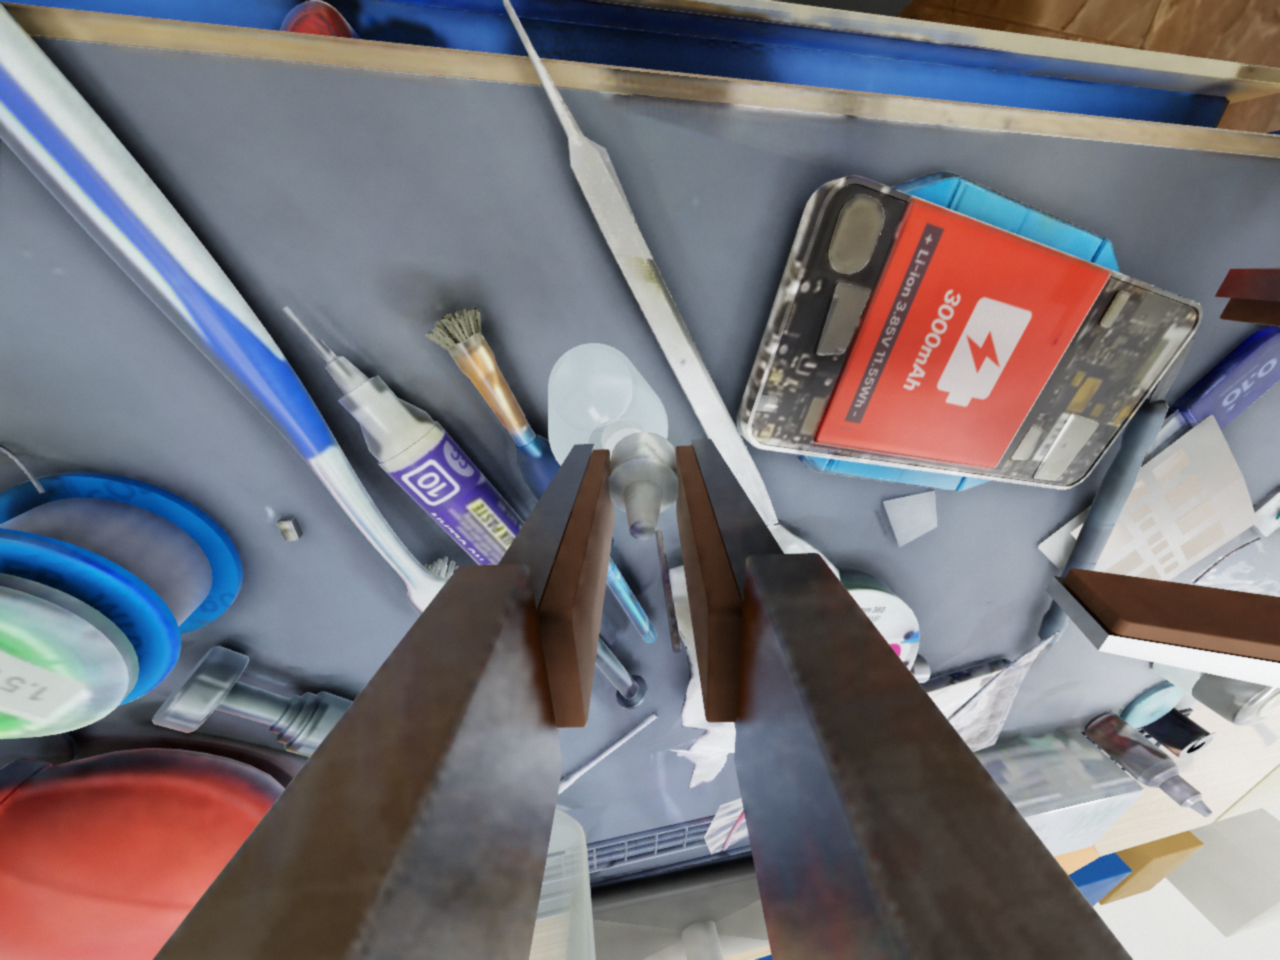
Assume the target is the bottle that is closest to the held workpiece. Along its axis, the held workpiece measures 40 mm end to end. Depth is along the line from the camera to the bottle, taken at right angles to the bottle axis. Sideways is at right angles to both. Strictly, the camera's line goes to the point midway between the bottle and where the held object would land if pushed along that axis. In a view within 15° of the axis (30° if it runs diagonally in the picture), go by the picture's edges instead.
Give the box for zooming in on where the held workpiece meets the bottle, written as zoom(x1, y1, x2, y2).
zoom(570, 400, 800, 630)
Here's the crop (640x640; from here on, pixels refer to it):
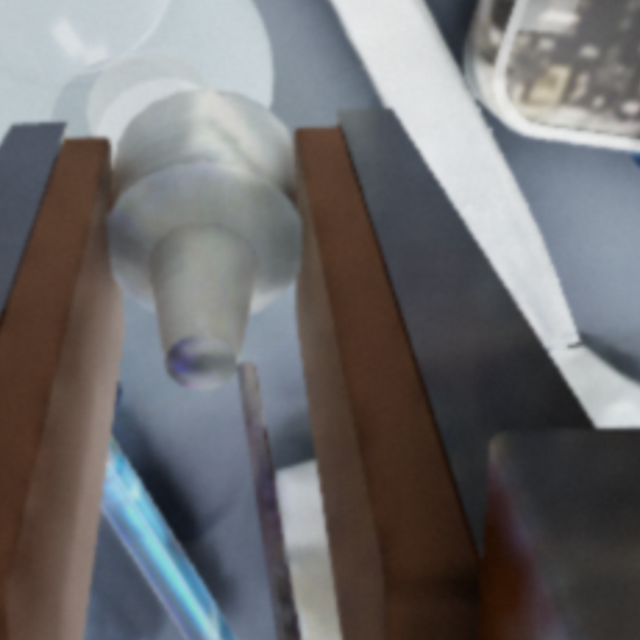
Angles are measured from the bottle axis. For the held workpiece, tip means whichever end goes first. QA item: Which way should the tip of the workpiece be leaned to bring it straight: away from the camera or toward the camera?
The tip should be leaned 4° away from the camera.
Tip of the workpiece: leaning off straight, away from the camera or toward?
Toward
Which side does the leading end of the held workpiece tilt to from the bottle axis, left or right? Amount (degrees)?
15° right
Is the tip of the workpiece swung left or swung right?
It's swung right.
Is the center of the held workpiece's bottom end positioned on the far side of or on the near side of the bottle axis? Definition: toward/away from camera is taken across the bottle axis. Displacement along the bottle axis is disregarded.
Far side
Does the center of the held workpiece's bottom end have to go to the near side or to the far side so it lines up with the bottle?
Near side
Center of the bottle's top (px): (162, 140)
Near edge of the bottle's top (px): (135, 84)
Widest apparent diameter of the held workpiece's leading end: 185 px
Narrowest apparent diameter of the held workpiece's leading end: 153 px
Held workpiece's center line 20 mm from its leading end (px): (201, 365)
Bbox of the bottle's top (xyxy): [96, 78, 227, 200]
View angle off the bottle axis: 25°
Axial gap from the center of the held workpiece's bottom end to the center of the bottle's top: 4.7 mm
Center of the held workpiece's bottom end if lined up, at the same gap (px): (174, 166)
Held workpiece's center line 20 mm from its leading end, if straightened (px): (280, 317)
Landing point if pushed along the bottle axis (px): (192, 143)
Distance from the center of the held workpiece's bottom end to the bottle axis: 2.3 mm
